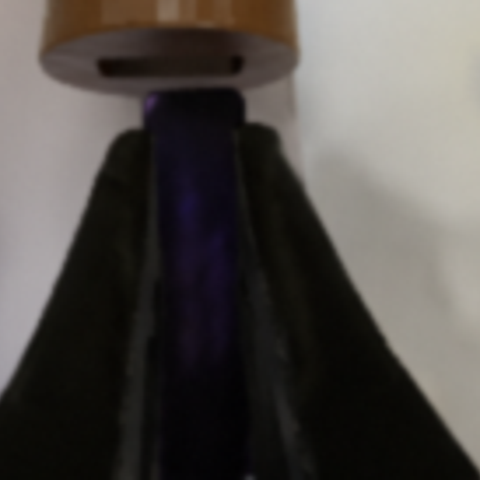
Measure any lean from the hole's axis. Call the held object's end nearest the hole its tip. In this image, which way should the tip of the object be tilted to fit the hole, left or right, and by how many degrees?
Right, 2 degrees

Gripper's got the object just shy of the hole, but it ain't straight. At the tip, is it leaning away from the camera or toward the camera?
Toward

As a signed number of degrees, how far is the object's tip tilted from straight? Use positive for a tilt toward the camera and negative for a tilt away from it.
+16°

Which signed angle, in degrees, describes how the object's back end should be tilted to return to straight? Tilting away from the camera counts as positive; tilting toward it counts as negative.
-16°

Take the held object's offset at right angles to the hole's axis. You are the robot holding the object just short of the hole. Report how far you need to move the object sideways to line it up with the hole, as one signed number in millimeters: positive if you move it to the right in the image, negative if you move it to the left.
-3 mm

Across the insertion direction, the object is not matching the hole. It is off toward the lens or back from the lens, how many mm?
Back from the lens, 4 mm.

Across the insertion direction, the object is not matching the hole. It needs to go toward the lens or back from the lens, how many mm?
Toward the lens, 4 mm.

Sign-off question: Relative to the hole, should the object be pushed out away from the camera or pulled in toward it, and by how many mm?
In toward the camera, 4 mm
